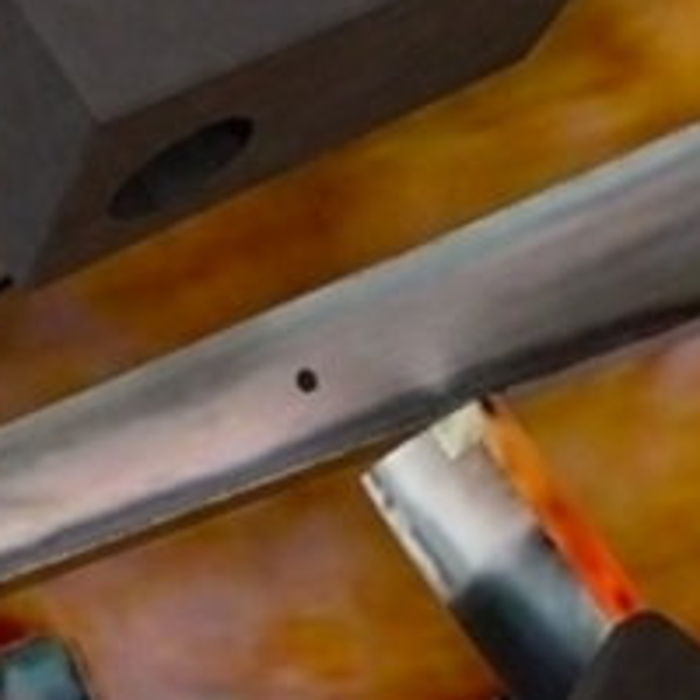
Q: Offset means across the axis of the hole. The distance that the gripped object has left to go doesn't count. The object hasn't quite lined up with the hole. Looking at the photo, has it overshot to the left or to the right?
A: It has overshot to the right.
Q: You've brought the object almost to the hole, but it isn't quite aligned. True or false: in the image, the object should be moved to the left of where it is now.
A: True
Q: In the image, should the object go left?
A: Yes
